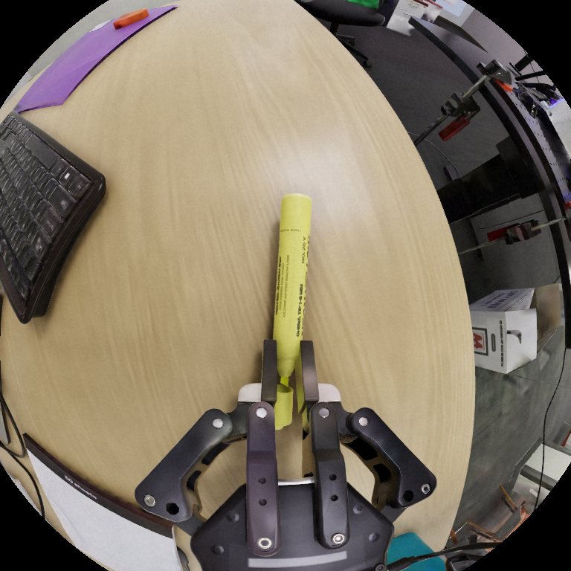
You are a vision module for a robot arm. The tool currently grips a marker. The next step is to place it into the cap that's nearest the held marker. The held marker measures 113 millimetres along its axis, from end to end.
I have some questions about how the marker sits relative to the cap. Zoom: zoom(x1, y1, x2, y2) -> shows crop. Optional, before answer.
zoom(250, 330, 350, 430)
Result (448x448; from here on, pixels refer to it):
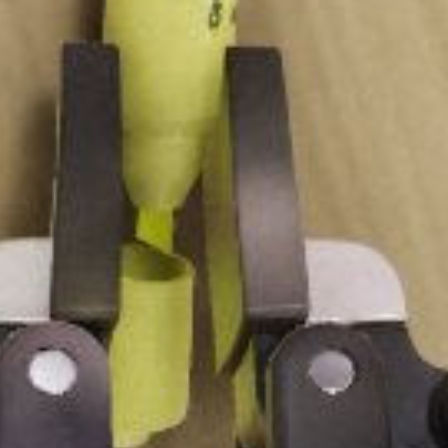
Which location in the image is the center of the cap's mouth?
(140,263)
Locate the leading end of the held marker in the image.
(160,251)
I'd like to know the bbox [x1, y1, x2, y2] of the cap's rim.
[93, 246, 187, 281]
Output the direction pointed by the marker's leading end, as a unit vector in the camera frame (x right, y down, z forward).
[-0.07, 1.00, 0.02]
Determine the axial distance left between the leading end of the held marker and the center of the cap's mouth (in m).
0.0022 m
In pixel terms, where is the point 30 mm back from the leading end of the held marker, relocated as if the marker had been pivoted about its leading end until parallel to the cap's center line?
(188,39)
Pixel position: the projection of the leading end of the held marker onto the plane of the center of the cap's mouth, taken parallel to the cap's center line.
(158,266)
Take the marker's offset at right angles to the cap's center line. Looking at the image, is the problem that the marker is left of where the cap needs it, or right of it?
It's right of it.
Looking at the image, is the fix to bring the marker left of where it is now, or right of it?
The fix is to bring it left.
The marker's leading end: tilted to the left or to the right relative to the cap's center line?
right
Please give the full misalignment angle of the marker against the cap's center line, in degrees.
7°
